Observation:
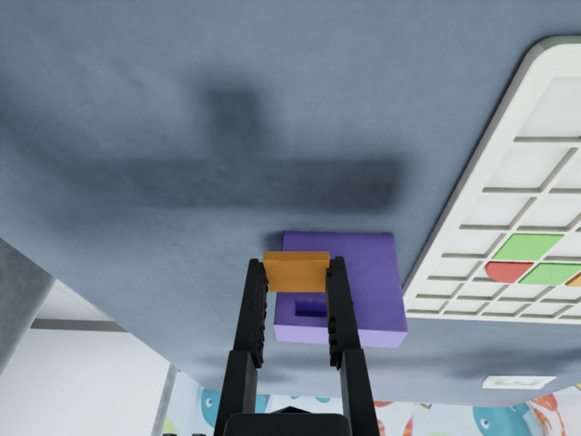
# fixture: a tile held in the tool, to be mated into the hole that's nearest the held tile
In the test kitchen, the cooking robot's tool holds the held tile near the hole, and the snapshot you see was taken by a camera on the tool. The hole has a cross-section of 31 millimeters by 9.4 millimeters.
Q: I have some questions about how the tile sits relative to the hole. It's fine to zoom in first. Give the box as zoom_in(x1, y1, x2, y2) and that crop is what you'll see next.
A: zoom_in(240, 210, 420, 390)
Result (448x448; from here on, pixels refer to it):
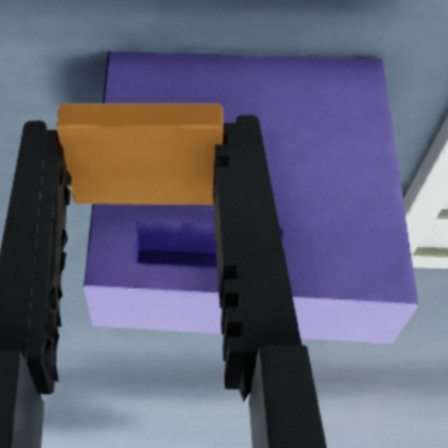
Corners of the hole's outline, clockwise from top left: [135, 220], [283, 227], [285, 271], [132, 263]

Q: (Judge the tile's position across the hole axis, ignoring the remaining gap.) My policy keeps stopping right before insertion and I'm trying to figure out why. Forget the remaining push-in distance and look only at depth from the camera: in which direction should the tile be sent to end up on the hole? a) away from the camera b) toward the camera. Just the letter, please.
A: a
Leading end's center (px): [145, 193]

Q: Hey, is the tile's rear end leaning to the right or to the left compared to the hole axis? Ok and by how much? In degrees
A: 0.7° left
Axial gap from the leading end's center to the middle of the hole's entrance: 26.2 mm
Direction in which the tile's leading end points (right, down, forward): [0.06, 0.64, 0.77]
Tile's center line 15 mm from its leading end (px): [142, 151]

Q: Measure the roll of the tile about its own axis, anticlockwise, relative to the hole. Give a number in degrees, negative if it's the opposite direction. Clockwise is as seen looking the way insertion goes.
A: 2.1

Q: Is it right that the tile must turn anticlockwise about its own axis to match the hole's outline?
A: No

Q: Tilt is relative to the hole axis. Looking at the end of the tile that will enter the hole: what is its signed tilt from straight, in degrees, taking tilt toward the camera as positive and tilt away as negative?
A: 2.0°

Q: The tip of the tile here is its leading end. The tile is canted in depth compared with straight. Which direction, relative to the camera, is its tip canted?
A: Toward the camera
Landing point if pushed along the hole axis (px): [149, 249]

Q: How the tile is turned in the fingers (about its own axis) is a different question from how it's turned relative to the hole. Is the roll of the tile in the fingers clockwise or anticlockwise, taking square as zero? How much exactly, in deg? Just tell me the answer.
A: 1.5° clockwise
